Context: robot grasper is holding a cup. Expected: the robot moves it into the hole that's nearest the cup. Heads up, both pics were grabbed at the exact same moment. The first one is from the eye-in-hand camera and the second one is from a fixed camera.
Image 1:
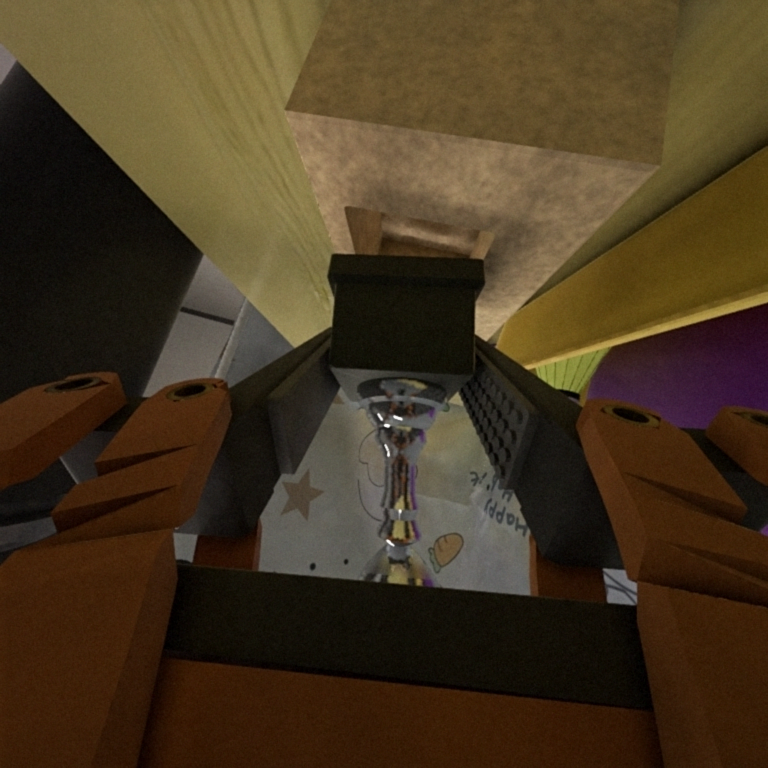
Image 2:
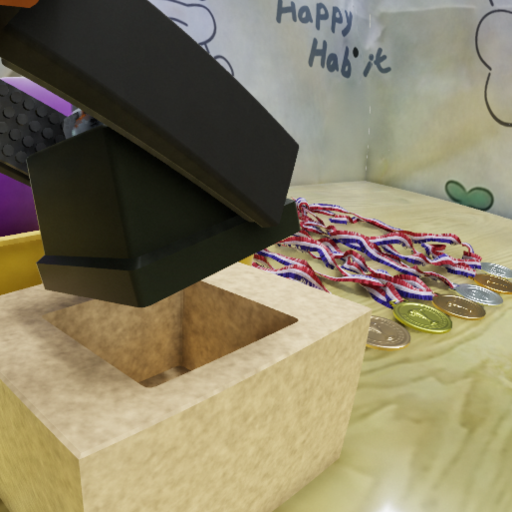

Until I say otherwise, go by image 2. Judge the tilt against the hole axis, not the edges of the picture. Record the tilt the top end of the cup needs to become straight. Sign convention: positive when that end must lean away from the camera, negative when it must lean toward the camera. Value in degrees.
-4°
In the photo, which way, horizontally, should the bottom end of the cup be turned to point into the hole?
Left
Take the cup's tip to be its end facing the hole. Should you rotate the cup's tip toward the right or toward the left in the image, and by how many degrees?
Toward the left, 14°
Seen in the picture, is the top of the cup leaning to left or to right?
left
